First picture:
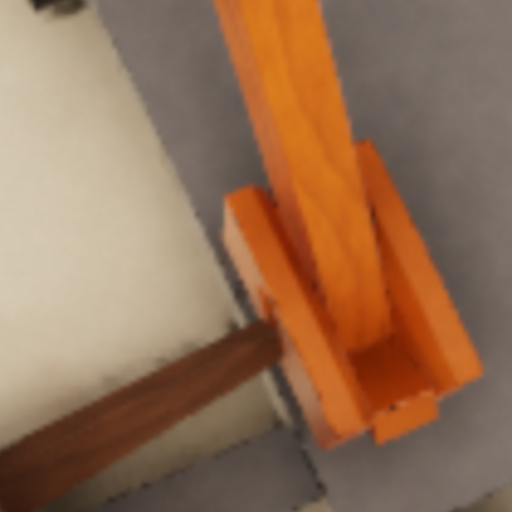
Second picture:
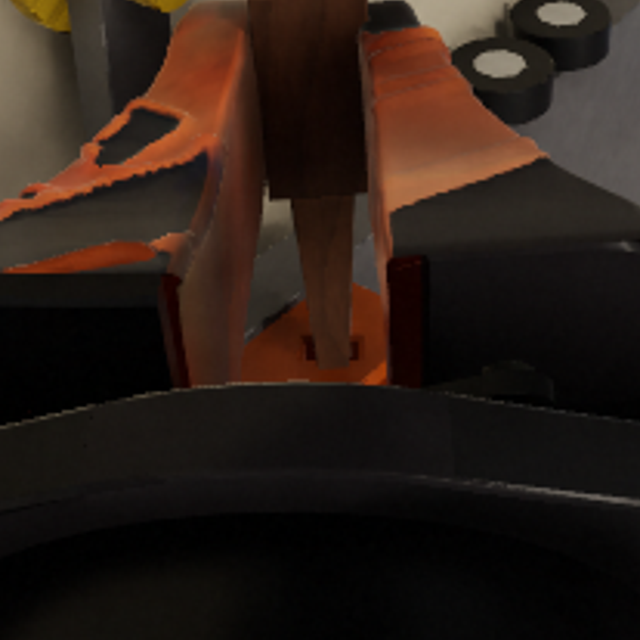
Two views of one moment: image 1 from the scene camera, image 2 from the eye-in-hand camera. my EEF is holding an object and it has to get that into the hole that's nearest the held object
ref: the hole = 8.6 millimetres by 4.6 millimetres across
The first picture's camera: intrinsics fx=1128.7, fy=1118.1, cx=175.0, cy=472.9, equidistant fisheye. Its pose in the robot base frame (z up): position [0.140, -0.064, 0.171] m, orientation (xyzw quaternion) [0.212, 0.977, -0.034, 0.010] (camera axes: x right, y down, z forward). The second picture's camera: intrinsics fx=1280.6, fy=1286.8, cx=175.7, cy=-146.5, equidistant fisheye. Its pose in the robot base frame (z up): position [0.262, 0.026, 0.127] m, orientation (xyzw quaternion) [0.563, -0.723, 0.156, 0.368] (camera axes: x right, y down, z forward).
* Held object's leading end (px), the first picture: (274, 337)
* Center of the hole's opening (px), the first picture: (271, 316)
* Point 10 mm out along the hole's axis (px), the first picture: (200, 348)
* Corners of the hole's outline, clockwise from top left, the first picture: (256, 281), (270, 303), (286, 351), (273, 329)
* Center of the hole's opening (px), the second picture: (331, 348)
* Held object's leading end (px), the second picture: (333, 360)
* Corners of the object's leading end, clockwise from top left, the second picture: (316, 351), (348, 349), (349, 368), (317, 371)
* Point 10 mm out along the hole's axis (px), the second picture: (329, 300)
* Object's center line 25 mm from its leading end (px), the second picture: (325, 247)
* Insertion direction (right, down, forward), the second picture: [0.11, 0.93, 0.35]
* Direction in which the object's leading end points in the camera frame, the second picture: [0.12, 0.88, 0.45]
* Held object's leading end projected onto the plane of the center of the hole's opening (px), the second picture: (333, 365)
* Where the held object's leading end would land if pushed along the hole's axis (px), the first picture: (282, 333)
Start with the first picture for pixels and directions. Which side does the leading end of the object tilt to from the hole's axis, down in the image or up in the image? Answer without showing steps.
Up
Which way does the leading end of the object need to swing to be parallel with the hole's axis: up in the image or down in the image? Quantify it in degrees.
5° down
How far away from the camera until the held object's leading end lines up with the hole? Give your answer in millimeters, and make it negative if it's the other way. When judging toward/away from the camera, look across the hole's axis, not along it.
3.2
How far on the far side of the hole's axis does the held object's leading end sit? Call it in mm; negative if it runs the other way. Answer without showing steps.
-3.2
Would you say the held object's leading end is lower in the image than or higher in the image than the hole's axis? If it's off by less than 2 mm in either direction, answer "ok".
Lower
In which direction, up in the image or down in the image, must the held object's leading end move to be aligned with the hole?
Up
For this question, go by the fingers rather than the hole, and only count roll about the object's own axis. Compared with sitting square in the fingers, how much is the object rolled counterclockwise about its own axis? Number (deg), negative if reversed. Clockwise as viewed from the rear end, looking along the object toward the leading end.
3
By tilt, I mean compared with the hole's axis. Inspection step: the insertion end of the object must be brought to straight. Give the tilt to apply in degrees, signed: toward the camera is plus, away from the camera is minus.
5°
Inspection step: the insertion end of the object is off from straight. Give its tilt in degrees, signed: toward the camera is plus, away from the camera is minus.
-5°
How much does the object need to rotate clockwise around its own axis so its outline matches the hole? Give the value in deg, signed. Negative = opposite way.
3
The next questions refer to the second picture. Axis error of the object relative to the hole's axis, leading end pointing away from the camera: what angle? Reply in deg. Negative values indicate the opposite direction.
7
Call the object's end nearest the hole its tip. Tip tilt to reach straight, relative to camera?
7° toward the camera.
